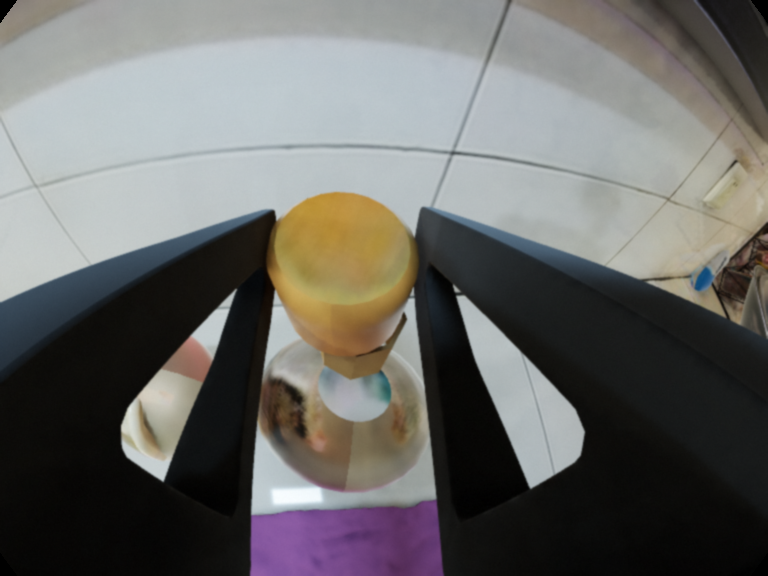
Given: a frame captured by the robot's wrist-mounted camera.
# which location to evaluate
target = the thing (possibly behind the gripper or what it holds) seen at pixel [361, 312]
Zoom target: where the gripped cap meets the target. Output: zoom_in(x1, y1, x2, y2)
zoom_in(250, 200, 490, 440)
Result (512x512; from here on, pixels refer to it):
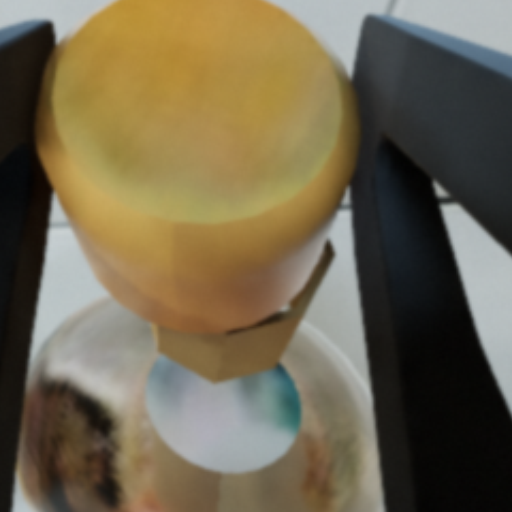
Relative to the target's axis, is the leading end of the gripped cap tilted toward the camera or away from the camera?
away
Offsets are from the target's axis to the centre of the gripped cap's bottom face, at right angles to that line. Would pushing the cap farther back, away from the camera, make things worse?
No
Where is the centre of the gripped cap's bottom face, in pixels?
(200, 211)
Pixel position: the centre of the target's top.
(238, 241)
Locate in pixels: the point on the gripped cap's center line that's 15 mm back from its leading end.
(206, 157)
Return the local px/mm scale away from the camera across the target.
6.1
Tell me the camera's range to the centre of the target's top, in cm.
9.9 cm
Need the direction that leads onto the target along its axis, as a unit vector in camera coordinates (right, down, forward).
[-0.17, 0.52, 0.84]
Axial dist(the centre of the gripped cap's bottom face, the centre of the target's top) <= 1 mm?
no
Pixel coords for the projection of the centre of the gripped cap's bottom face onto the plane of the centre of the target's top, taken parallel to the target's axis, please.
(197, 237)
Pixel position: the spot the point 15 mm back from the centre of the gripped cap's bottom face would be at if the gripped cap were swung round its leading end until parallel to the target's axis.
(208, 147)
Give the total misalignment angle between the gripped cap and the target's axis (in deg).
5.3
